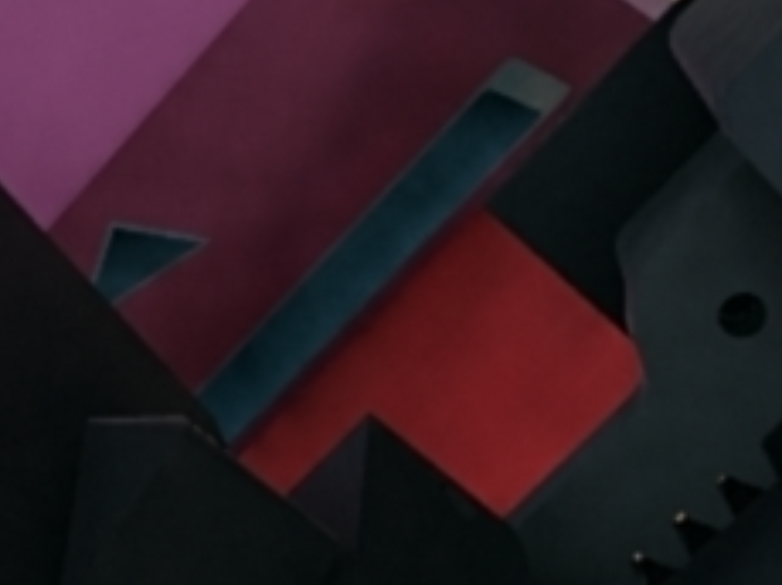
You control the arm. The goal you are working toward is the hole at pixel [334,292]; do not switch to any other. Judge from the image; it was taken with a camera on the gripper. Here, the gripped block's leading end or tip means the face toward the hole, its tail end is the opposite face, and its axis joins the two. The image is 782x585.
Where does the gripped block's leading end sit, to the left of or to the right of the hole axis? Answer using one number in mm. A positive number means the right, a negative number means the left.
+1.5

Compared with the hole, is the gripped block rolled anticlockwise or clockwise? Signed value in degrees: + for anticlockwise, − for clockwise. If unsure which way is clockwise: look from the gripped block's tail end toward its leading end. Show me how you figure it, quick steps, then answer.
Across its leading end, its midline runs from (229, 494) to (549, 165)
Matched to the hole, that would run from (231, 494) to (548, 164)
So it's rolled about 1° clockwise
So: -1

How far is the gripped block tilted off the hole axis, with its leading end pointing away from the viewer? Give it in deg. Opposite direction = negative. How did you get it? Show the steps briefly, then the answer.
Leading end at (384, 335)
20 mm back along its center line: (481, 455)
If it were straight, that would be at (479, 456)
The difference has a component of 0.6 px away from the viewer
At about 2.19 px/mm, that's 0.6 / 2.19 = 0.3 mm
Its tail end leans asin(0.3 / 20) = 1° that way, so its leading end points toward the viewer
So: -1

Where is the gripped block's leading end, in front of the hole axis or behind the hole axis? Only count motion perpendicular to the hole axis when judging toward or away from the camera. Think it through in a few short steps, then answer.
Leading end at (384, 335), hole at (334, 292)
Gap along the axis ≈ 0.3 mm
Pushed straight in, it lands at (382, 333)
Its miss has a component of 61.6 px away from the viewer
Scale that way ≈ 3.12 px/mm
Offset = 61.6 / 3.12 = 19.7 mm
So: behind

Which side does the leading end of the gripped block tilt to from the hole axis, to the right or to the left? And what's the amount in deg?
1° left
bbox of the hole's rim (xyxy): [125, 87, 544, 471]
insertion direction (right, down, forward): [-0.60, -0.71, 0.38]
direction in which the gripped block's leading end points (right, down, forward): [-0.61, -0.70, 0.37]
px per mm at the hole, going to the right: 8.8
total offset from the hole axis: 19.8 mm
